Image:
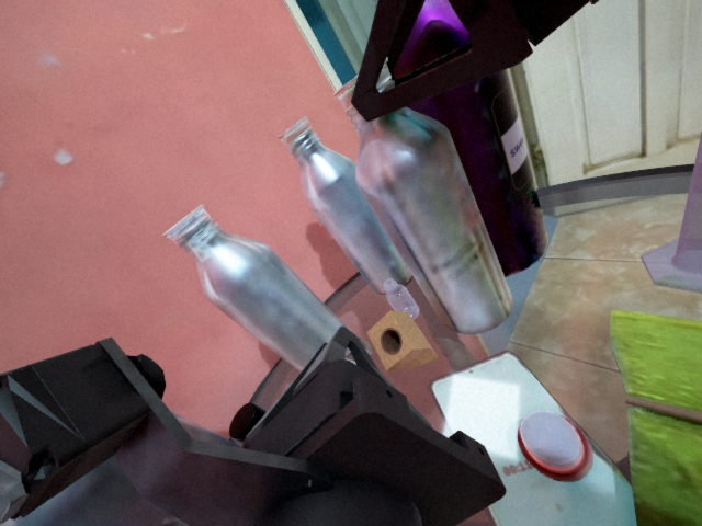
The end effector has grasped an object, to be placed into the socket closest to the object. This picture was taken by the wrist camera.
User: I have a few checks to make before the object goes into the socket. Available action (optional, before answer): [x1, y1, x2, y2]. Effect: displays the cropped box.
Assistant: [310, 290, 420, 400]
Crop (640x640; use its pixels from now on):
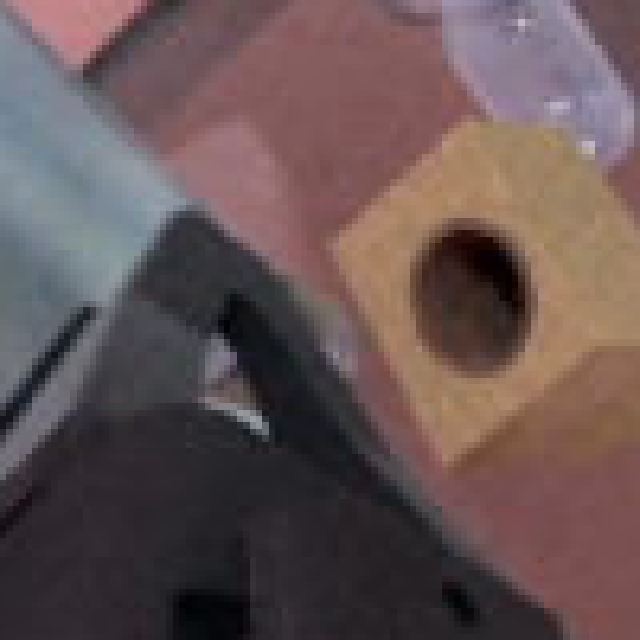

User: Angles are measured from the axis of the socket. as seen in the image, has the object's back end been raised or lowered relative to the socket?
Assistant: it's been raised.

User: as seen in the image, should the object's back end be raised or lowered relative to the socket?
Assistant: it should be lowered.

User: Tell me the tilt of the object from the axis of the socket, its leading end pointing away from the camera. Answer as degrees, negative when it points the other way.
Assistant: 5
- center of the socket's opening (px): (469, 295)
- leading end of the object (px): (305, 357)
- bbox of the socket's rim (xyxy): [418, 229, 523, 362]
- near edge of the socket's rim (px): (523, 292)
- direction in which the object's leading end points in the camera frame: [0.62, 0.43, 0.65]
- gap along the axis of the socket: 3.54 cm
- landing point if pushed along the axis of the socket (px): (465, 345)
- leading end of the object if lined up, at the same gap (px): (310, 301)
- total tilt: 15 degrees
